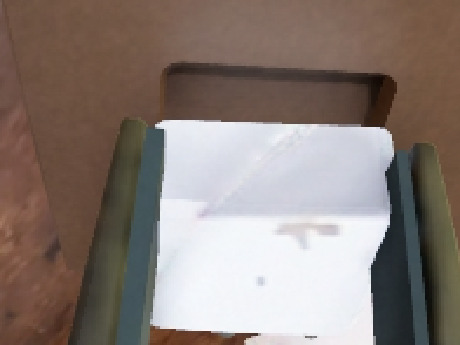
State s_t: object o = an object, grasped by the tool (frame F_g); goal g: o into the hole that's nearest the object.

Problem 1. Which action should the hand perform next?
It's lined up and straight, so slide it straight in.
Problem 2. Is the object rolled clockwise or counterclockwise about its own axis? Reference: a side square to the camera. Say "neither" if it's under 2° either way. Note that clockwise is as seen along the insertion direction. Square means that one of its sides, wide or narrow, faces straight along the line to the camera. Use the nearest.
neither
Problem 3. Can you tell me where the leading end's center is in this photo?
(261, 192)
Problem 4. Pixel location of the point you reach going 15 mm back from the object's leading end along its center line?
(259, 253)
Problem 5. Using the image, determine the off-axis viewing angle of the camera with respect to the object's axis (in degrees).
51
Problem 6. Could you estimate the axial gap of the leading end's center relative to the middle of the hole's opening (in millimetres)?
11.3
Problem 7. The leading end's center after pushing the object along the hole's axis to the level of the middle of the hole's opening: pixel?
(263, 151)
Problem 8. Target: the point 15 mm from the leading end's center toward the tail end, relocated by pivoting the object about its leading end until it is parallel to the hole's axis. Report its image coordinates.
(259, 252)
